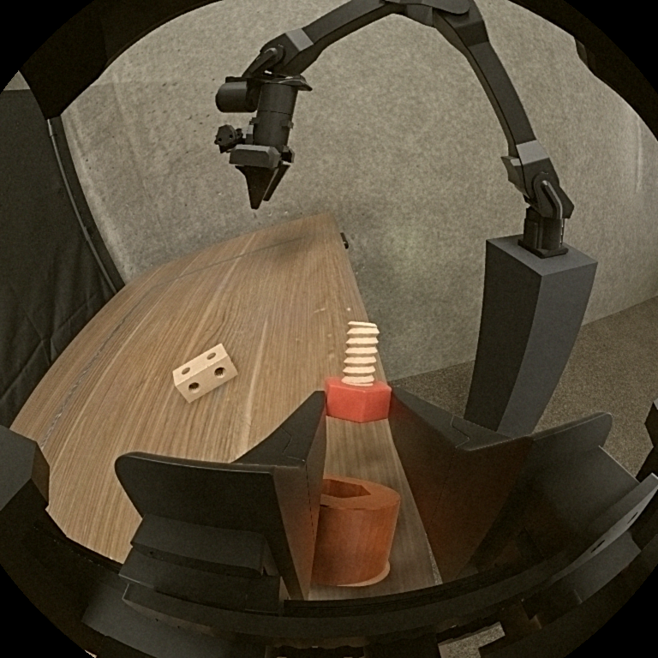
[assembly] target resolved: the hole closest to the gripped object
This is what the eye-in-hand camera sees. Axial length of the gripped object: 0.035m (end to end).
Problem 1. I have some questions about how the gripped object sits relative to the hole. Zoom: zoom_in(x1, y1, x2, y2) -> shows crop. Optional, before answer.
zoom_in(180, 210, 530, 560)
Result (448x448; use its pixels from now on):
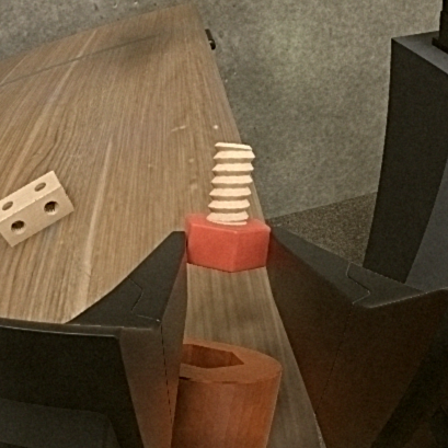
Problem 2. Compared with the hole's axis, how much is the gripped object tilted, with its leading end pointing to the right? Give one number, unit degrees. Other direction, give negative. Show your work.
Leading end at [222, 259]
30 mm back along its center line: [233, 162]
If it were straight, that would be at [234, 166]
The difference has a component of 1.8 px to the left
At about 3.2 px/mm, that's 1.8 / 3.2 = 0.6 mm
Its tail end leans asin(0.6 / 30) = 1° that way, so its leading end points to the right
Final answer: +1
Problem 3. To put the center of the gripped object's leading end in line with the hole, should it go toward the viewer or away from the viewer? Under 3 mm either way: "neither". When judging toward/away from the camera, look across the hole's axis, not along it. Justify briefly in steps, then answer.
Leading end at [222, 259], hole at [197, 354]
Gap along the axis ≈ 33.7 mm
Pushed straight in, it lands at [206, 364]
Its miss has a component of 8.1 px toward the viewer
Scale that way ≈ 0.74 px/mm
Offset = 8.1 / 0.74 = 10.9 mm
Final answer: away
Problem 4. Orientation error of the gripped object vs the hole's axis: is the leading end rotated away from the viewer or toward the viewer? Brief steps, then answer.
If it were straight, the gripped object would be seen about 92° from end-on
It's seen about 74° from end-on
Its tail end leans 92 - 74 = 18° toward the viewer, so its leading end points away from the viewer
Final answer: away
